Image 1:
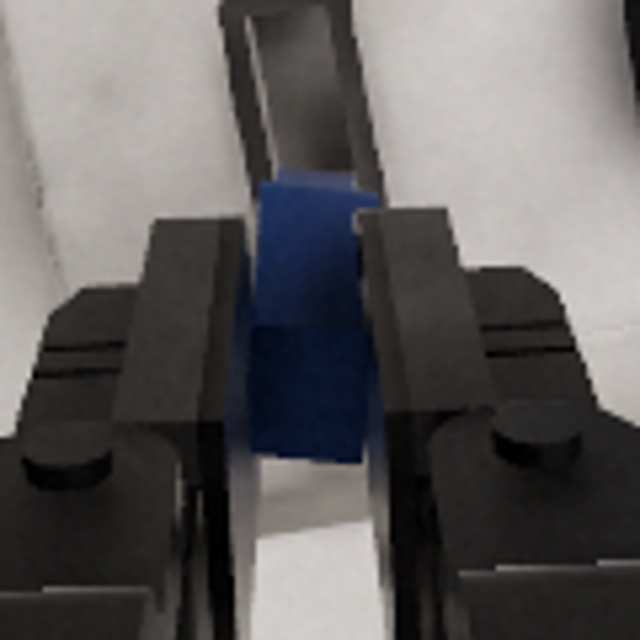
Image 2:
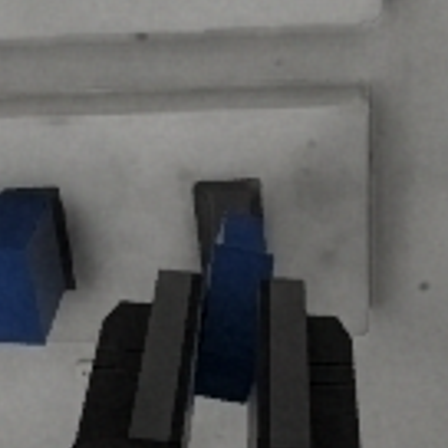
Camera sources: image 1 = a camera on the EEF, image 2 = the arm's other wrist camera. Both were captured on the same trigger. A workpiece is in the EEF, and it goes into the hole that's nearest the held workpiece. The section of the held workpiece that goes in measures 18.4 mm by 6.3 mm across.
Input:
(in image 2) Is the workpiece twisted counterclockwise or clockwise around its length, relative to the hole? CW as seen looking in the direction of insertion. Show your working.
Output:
Across its leading end, its midline runs from (213, 252) to (251, 260)
Matched to the hole, that would run from (213, 256) to (252, 256)
So it's rolled about 16° clockwise
Answer: Clockwise
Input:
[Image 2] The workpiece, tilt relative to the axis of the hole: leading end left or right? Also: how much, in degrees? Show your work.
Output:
Leading end at (232, 256)
20 mm back along its center line: (225, 345)
If it were straight, that would be at (227, 337)
The difference has a component of 1.2 px left
At about 6.75 px/mm, that's 1.2 / 6.75 = 0.2 mm
Its tail end leans asin(0.2 / 20) = 1° that way, so its leading end points right
Answer: 1° right
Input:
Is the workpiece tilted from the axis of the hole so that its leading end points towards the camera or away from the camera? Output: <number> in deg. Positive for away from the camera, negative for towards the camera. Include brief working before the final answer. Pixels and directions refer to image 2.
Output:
Leading end at (232, 256)
20 mm back along its center line: (225, 345)
If it were straight, that would be at (227, 337)
The difference has a component of 8.9 px away from the camera
At about 5.04 px/mm, that's 8.9 / 5.04 = 1.8 mm
Its tail end leans asin(1.8 / 20) = 5° that way, so its leading end points towards the camera
Answer: -5
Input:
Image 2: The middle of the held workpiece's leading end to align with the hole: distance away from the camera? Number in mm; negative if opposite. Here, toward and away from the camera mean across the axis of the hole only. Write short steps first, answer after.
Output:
Image 2: leading end at (232, 256), hole at (230, 236)
Image 1: leading end at (303, 278), hole at (303, 115)
Let g be the gap along the axis, d the offset away from image 2's camera, and s the offset to the right in image 2
s ≈ 0.6 mm
In image 2 it looks 3.2 mm out along the axis: 0.59 g + 0.81 d = 3.2
In image 1 it looks 13.4 mm out along the axis: 0.31 g - 0.95 d + 0.03 s = 13.4
Solving: g = 17.1 mm, d = -8.5 mm
Answer: 8.5
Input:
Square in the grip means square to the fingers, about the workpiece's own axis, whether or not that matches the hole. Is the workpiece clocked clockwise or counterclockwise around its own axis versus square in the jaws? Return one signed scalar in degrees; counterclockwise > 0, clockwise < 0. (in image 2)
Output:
-9
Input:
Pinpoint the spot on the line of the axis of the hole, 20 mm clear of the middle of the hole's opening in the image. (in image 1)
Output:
(305, 193)
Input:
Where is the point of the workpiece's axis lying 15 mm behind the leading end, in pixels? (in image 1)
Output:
(306, 339)
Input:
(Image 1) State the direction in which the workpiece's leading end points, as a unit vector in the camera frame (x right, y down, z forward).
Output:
[-0.02, -0.18, 0.98]
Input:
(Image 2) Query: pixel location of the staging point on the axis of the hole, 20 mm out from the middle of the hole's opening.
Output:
(226, 307)
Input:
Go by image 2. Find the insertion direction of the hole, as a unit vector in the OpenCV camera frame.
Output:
[0.06, -0.46, 0.89]
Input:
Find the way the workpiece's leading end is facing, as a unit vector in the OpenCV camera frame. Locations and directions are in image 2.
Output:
[0.07, -0.53, 0.84]
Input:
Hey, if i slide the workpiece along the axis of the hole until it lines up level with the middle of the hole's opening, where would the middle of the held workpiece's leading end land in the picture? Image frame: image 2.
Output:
(236, 197)
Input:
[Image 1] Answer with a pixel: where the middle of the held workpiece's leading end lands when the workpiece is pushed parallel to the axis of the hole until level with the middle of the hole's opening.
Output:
(302, 204)
